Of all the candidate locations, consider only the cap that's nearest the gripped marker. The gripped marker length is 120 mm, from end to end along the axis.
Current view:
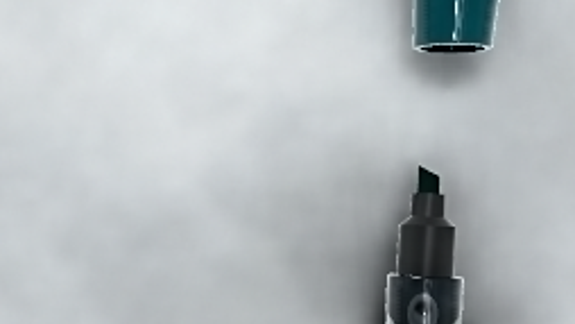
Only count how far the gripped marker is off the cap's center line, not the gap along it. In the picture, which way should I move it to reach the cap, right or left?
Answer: right
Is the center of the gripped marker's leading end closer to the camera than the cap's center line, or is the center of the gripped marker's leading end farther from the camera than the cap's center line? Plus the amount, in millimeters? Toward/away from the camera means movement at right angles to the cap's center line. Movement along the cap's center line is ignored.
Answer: Hard to tell from this view: probably between 1.0 mm closer and 15.0 mm farther. I'd look again from closer, or from another side.
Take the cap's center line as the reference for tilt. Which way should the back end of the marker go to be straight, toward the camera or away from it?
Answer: Away from the camera, by 8°.
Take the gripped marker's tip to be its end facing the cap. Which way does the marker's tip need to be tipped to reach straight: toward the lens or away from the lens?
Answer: Toward the lens, by 8°.
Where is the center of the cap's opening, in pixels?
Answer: (452, 48)
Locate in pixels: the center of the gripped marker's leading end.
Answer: (425, 166)
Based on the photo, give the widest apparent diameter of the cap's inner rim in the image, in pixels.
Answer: 66 px
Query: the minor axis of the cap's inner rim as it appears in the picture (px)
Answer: 8 px
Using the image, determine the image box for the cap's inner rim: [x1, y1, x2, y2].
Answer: [419, 44, 485, 52]
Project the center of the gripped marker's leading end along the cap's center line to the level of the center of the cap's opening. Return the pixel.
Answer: (432, 49)
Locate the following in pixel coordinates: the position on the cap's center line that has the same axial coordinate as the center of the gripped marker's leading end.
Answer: (444, 167)
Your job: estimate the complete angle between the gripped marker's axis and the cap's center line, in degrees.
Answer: 8°
